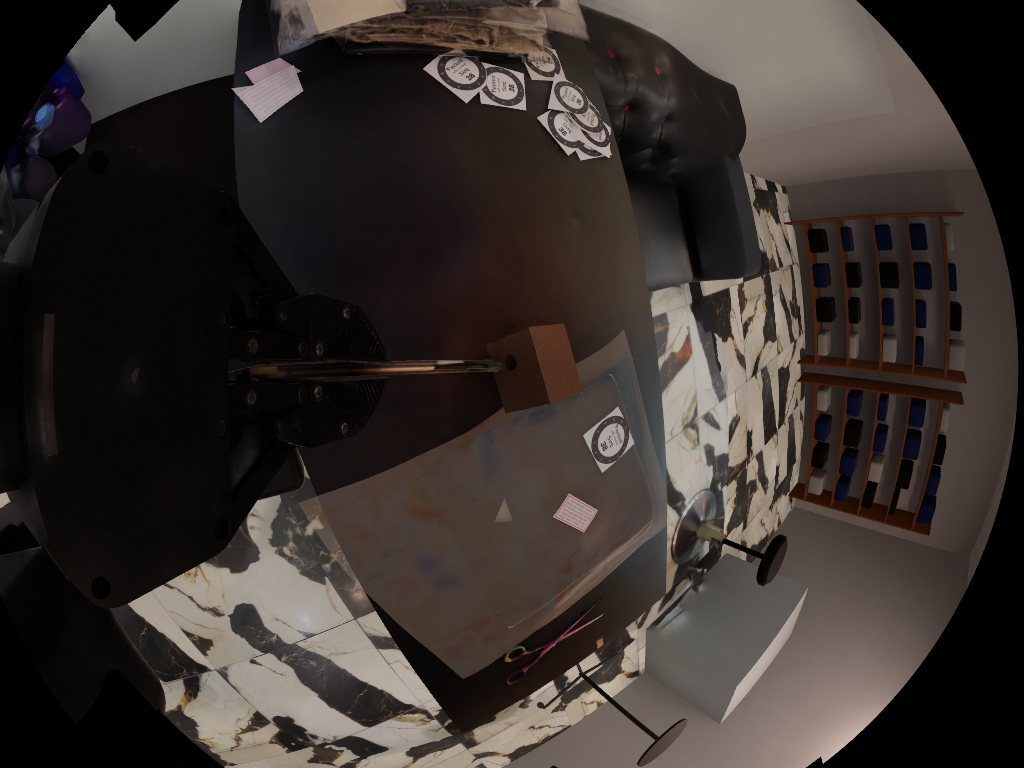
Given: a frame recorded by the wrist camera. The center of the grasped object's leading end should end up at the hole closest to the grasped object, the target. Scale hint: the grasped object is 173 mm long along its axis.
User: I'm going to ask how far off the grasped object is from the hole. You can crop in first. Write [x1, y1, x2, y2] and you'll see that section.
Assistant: [430, 310, 530, 410]
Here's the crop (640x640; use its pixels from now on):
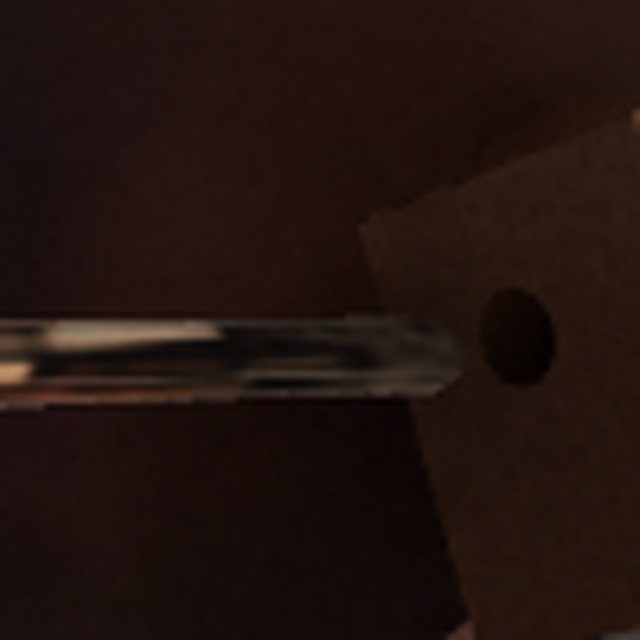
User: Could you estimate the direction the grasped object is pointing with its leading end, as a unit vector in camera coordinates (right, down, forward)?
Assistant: [0.76, -0.05, 0.65]
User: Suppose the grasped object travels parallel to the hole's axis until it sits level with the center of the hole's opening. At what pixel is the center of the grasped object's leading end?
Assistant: (499, 343)
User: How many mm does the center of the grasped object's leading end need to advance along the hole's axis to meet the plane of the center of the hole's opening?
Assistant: 8 mm
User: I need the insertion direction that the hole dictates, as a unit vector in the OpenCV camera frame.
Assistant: [0.65, -0.18, 0.74]
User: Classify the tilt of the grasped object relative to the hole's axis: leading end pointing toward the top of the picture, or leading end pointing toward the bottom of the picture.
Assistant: Down
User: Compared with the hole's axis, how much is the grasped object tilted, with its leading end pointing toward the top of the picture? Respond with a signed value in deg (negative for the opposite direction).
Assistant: -9
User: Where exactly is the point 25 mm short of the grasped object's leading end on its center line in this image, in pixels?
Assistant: (253, 358)
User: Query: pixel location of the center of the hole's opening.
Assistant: (516, 337)
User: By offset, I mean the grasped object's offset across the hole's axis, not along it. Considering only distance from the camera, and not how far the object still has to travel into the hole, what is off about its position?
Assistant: It is too far from the camera
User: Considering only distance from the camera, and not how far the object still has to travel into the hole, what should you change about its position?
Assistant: Move it closer to the camera
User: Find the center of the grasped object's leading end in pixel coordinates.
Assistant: (448, 354)
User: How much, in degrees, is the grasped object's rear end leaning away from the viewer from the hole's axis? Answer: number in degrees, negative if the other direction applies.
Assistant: 7
